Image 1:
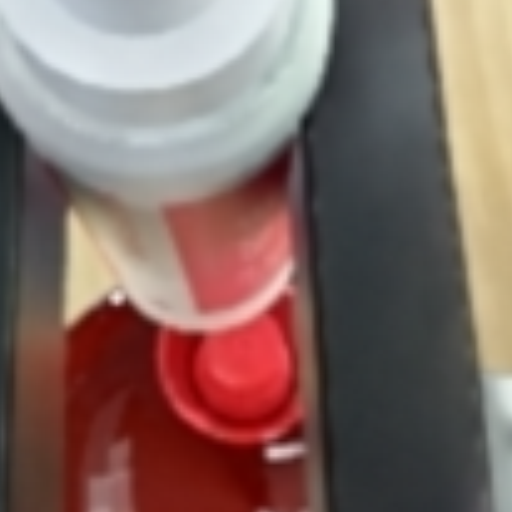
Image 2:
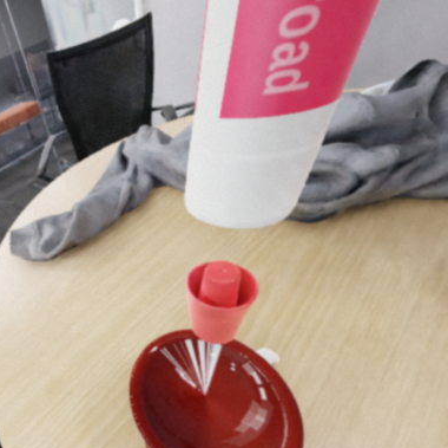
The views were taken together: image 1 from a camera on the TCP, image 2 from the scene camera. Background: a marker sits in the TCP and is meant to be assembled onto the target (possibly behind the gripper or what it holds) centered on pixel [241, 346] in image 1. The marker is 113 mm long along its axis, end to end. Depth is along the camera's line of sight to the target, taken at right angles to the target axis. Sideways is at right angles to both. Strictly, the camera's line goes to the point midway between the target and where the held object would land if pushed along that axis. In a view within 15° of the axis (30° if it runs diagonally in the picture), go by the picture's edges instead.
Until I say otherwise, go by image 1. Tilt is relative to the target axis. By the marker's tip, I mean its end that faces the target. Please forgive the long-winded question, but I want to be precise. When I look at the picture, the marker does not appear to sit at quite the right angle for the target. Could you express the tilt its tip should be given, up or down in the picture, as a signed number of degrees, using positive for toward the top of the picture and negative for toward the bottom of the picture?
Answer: -6°

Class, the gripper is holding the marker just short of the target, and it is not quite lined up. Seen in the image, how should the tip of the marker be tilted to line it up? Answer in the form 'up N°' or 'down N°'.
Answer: down 6°

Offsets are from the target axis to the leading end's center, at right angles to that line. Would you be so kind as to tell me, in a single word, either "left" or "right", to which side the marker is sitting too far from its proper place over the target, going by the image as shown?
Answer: left

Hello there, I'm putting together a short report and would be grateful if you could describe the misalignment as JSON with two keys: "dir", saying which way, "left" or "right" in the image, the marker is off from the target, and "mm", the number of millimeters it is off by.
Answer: {"dir": "left", "mm": 3.5}

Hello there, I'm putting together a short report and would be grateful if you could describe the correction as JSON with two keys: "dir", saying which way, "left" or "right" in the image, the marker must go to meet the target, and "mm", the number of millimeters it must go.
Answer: {"dir": "right", "mm": 3.5}

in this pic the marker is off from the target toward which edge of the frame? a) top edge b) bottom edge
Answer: a
